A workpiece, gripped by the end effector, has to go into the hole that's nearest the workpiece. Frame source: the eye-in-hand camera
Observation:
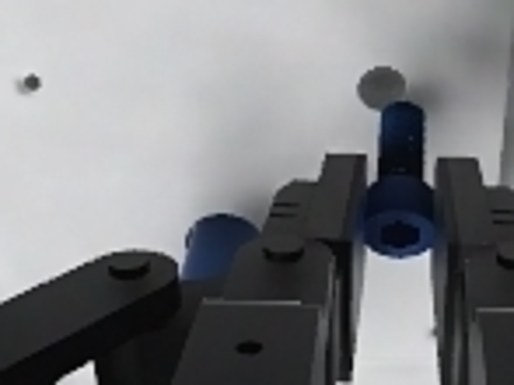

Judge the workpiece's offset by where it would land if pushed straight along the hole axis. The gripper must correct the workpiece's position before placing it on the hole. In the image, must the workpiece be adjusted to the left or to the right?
To the left
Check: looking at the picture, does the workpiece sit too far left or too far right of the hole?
Too far right
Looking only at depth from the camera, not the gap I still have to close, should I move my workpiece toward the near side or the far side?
Toward the near side.
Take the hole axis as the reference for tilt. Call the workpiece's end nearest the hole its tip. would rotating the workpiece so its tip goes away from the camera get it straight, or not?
yes
